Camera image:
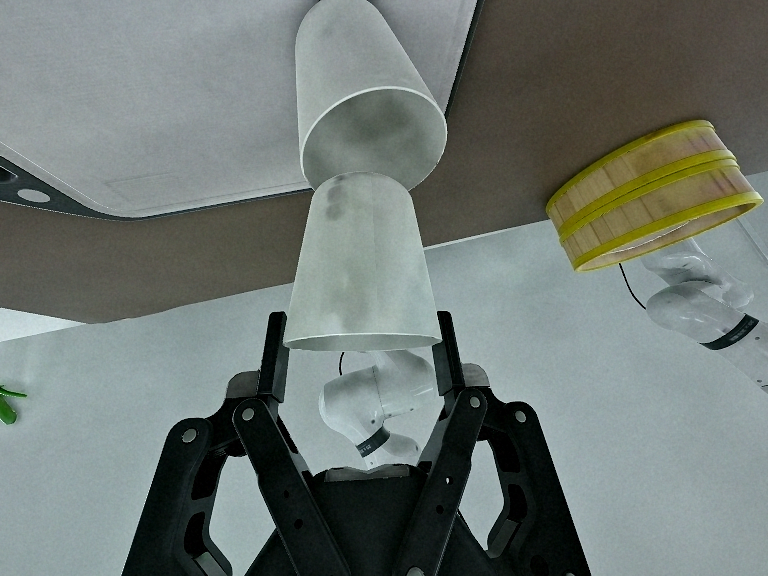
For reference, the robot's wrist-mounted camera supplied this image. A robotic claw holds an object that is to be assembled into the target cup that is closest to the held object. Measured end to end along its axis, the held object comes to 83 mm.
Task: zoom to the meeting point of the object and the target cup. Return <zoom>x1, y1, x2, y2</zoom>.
<zoom>110, 0, 510, 400</zoom>
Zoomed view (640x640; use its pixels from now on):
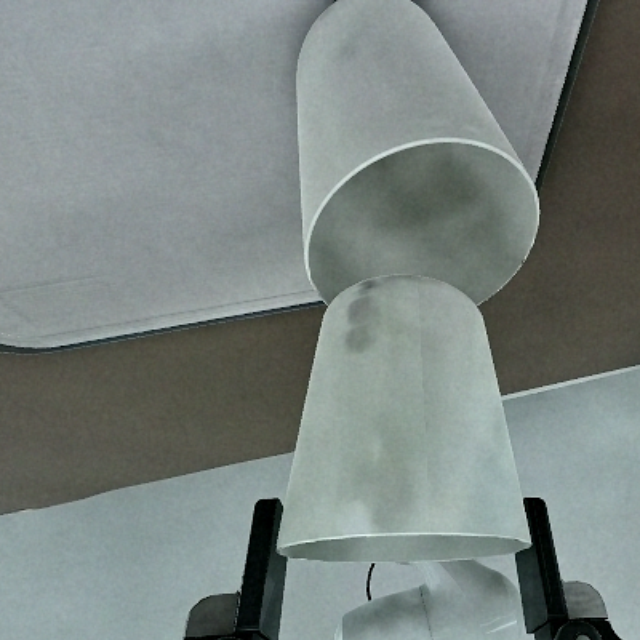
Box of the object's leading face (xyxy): [329, 270, 477, 360]
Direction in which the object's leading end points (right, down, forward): [-0.03, -0.95, 0.30]
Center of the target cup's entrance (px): [425, 255]
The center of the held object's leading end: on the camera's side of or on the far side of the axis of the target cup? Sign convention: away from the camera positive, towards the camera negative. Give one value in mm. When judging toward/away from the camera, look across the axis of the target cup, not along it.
20.3
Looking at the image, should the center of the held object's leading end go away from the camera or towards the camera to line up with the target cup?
Towards
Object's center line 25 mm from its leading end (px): [404, 384]
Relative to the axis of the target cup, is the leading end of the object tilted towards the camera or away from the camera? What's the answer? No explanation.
Away
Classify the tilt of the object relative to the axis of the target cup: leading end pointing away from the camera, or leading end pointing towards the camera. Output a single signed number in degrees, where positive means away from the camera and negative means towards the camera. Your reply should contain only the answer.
3.0
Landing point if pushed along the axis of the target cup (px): [399, 304]
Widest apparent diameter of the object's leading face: 148 px
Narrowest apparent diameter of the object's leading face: 90 px
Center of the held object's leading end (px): [404, 322]
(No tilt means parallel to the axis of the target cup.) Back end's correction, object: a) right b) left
a
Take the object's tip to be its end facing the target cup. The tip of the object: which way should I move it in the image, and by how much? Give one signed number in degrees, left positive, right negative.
12.5°
